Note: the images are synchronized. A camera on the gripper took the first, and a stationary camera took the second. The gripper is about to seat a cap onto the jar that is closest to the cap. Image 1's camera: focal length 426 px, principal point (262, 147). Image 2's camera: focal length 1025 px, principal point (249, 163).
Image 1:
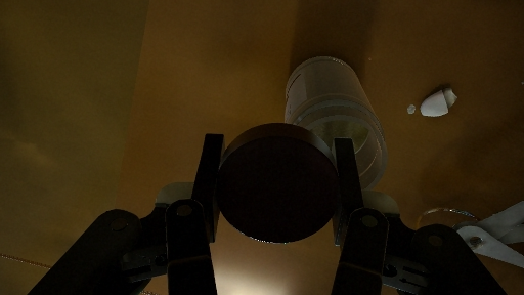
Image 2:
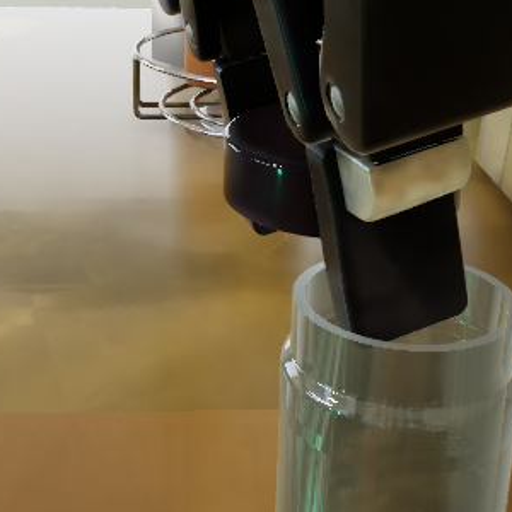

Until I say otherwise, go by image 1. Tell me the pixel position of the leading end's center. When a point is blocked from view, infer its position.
(277, 176)
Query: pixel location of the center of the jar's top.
(337, 160)
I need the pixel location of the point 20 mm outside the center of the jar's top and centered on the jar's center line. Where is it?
(343, 187)
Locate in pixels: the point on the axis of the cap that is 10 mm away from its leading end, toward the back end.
(277, 191)
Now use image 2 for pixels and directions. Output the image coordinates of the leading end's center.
(341, 193)
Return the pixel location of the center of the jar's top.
(405, 296)
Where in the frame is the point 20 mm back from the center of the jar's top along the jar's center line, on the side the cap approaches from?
(414, 185)
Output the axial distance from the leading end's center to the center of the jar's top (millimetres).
10.8 mm
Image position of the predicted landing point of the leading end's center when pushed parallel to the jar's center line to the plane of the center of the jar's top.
(338, 247)
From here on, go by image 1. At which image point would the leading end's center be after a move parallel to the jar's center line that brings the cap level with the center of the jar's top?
(278, 163)
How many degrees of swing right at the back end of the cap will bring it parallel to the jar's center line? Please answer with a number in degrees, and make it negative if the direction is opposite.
-1
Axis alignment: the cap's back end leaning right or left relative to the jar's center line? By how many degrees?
Right, 1 deg
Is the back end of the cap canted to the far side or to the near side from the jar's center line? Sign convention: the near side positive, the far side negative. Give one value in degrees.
-1
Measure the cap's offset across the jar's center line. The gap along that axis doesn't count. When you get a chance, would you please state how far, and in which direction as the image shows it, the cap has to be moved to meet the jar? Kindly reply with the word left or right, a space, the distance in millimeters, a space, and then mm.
right 23.2 mm
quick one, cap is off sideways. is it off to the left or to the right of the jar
to the left
